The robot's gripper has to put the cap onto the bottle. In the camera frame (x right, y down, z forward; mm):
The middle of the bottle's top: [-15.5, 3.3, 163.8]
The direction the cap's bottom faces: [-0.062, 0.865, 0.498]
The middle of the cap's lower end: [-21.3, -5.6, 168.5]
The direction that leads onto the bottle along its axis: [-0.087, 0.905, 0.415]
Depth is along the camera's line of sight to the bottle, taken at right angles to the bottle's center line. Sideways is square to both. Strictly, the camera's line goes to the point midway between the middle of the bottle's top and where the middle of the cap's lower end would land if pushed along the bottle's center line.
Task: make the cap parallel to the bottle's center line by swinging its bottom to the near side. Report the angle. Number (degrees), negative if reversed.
5

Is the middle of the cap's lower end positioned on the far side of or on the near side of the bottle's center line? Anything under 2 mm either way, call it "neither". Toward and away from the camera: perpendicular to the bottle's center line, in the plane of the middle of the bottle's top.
Far side

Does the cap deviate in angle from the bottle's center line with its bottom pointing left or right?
Right

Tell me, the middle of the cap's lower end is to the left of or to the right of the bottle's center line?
Left
